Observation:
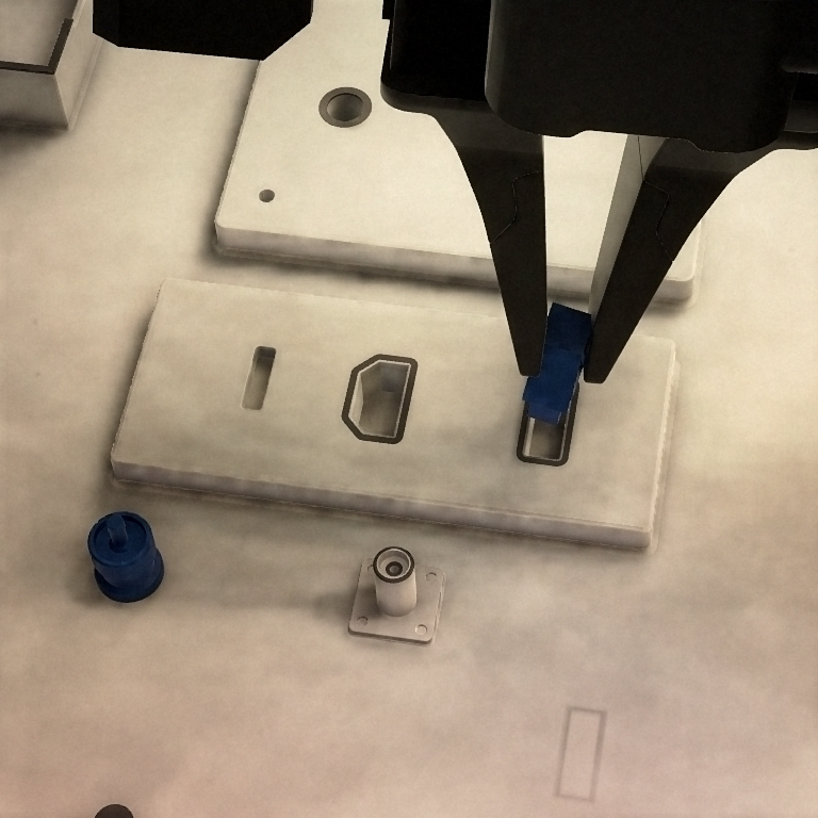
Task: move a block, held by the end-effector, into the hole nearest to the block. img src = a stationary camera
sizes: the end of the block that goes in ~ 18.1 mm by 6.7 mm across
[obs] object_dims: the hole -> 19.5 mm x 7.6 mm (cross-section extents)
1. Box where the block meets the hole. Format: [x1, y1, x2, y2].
[410, 270, 670, 530]
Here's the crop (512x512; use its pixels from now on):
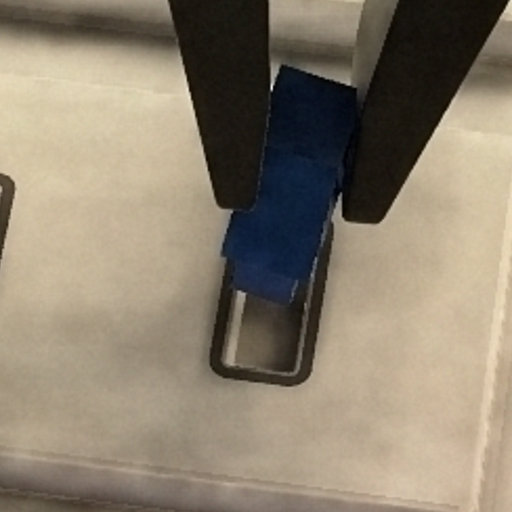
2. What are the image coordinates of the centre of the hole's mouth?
(272, 293)
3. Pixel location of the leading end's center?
(284, 226)
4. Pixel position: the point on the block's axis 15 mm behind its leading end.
(299, 163)
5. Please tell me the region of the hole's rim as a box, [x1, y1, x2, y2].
[224, 216, 318, 372]
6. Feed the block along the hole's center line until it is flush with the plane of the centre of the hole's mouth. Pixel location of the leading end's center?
(282, 276)
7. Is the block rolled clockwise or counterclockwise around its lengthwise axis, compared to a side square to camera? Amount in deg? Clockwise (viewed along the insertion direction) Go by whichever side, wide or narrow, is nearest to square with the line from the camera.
6 deg clockwise
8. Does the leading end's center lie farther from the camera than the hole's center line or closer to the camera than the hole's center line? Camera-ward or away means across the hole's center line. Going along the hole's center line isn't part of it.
Farther
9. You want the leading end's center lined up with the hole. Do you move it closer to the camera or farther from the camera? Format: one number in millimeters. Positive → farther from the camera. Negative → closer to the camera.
-2.3
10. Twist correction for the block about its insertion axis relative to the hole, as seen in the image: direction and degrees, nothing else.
counterclockwise 9°
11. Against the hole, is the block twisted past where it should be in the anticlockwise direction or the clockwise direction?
clockwise
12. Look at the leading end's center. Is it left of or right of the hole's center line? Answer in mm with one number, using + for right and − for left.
1.1
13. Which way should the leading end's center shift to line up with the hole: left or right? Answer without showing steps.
Left
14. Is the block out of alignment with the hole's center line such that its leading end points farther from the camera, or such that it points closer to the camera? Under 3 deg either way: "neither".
Farther
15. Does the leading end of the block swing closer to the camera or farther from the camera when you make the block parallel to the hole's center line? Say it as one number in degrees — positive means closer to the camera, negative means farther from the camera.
7
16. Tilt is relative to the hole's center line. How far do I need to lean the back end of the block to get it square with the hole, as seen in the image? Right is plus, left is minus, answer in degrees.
-5°
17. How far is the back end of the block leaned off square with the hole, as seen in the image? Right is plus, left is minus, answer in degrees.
5°
